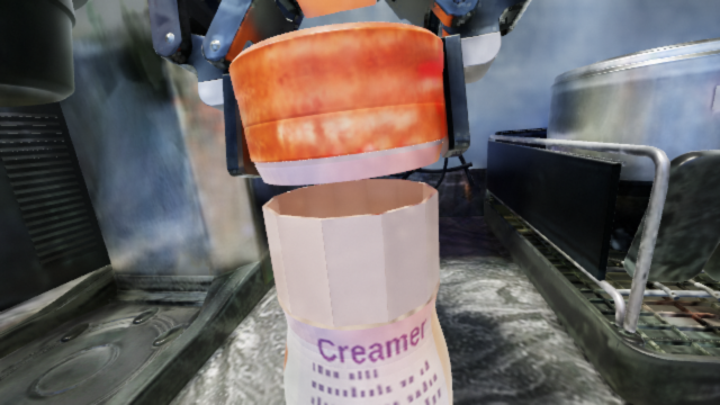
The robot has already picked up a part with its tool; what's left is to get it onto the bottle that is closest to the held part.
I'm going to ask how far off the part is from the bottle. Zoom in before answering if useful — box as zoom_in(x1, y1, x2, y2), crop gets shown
zoom_in(160, 0, 530, 370)
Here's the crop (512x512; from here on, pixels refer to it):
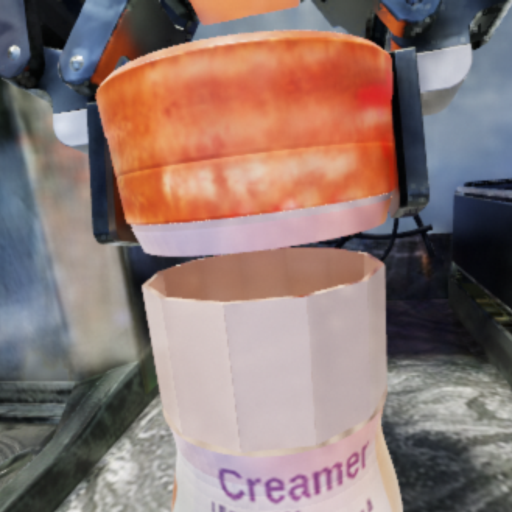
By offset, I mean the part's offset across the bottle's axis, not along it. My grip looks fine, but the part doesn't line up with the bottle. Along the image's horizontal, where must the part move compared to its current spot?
To the left of it.
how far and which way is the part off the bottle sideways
1.3 mm right
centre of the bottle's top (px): [263, 268]
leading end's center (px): [265, 230]
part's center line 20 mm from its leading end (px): [255, 156]
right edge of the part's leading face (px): [383, 215]
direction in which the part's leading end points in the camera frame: [0.12, 0.96, 0.24]
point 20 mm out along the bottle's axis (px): [257, 195]
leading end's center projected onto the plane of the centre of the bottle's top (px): [268, 265]
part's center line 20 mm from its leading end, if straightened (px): [258, 156]
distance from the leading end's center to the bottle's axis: 3.0 mm
